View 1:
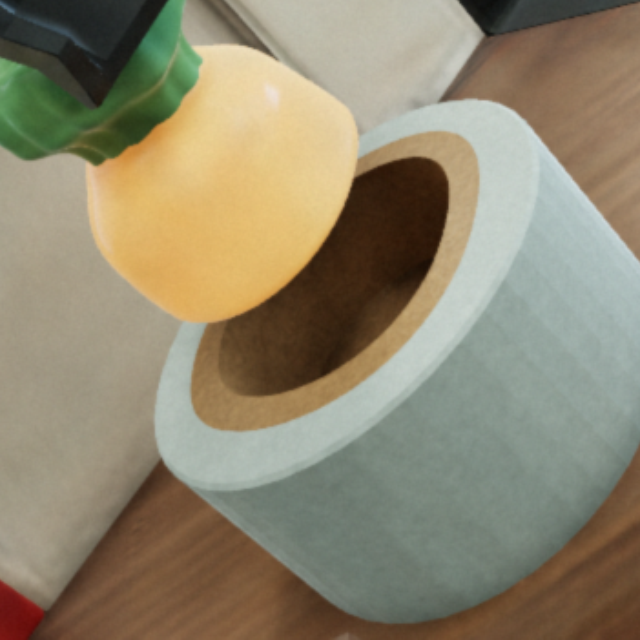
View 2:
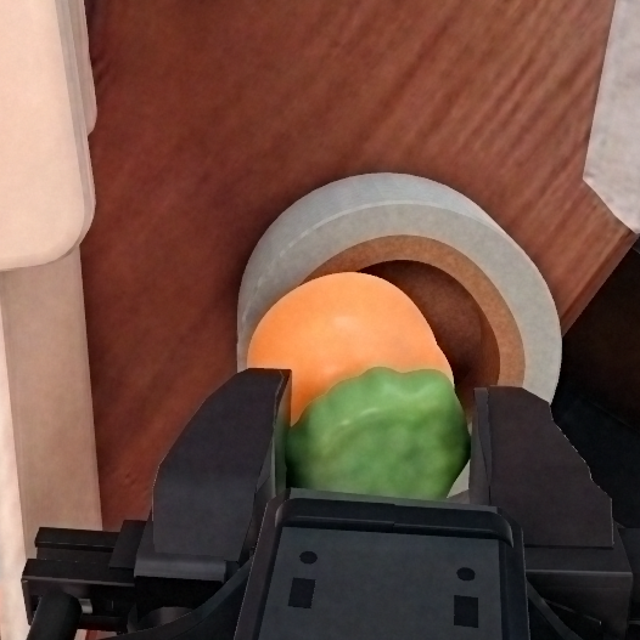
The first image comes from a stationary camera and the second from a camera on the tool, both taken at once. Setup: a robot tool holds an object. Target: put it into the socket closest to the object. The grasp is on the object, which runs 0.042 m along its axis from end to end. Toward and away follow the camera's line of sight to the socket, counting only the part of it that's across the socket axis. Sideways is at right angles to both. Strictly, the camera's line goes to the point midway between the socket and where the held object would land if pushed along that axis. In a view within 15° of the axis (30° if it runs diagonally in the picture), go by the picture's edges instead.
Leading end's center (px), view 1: x=265, y=211
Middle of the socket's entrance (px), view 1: x=332, y=269
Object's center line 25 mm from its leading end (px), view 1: x=138, y=107
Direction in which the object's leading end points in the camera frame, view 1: [0.63, 0.61, 0.49]
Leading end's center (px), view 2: x=343, y=361
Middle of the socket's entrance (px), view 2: x=398, y=358
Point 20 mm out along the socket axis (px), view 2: x=412, y=394
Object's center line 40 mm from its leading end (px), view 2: x=382, y=466
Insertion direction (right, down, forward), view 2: [0.03, -0.24, 0.97]
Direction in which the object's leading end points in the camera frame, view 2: [-0.04, -0.34, 0.94]
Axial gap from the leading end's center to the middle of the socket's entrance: 8 mm
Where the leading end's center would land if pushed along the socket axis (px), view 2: x=340, y=347
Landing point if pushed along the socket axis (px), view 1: x=301, y=248
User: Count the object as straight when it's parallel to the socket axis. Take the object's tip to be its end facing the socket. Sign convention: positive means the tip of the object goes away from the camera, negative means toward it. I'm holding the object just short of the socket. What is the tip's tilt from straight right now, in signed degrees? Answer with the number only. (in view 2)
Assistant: -7
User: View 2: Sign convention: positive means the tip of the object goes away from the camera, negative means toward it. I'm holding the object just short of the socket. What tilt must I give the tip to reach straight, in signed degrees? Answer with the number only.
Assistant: 7
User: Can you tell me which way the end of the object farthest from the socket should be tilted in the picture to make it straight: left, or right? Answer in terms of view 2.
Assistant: Left
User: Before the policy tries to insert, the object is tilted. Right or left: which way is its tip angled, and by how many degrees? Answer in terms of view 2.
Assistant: Left, 2 degrees
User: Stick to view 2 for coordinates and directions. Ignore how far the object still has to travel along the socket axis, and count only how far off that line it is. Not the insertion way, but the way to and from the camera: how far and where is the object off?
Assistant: 6 mm too close to the camera
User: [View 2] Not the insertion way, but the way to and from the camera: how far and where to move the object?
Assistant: 6 mm farther from the camera
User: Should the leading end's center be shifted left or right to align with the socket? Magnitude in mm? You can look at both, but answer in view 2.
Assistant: Right, 11 mm
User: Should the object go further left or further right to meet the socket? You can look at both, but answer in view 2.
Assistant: right
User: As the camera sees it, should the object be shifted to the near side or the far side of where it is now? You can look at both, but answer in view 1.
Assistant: the near side
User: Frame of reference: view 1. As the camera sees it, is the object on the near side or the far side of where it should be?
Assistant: the far side
